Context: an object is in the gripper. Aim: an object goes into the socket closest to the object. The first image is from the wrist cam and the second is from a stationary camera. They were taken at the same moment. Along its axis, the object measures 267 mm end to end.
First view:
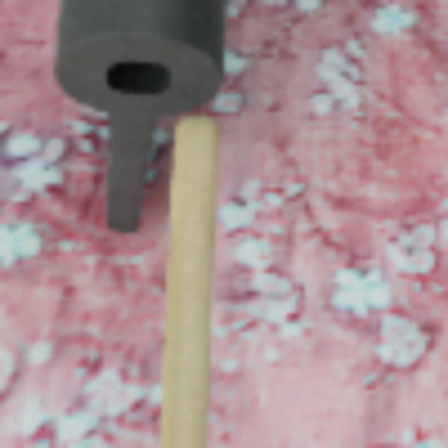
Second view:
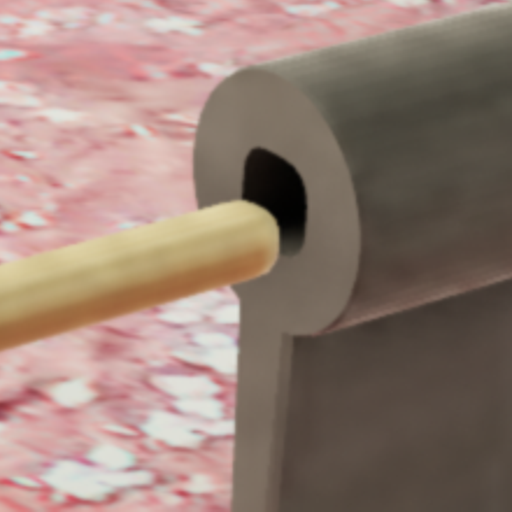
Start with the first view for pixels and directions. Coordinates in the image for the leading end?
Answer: (197,119)
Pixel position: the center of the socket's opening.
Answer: (138,78)
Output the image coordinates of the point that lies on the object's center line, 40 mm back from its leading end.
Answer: (186,360)
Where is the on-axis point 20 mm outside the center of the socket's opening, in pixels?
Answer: (131,189)
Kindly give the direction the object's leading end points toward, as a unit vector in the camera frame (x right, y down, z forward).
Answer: [0.02, -0.98, 0.21]
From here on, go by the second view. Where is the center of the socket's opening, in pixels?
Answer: (274,202)
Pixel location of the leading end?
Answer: (267,232)
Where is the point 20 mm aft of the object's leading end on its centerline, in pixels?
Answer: (95,281)
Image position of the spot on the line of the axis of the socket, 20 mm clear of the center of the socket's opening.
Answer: (108,247)
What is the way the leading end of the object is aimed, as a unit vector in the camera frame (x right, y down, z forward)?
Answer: [0.81, -0.17, 0.56]
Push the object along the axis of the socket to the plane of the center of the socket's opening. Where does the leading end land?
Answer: (336,213)
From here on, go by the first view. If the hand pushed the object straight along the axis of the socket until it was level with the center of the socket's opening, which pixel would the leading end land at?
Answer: (199,73)
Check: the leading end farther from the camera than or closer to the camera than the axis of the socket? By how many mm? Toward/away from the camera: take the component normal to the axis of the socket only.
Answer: closer, 2 mm
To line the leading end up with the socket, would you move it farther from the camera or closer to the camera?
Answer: farther
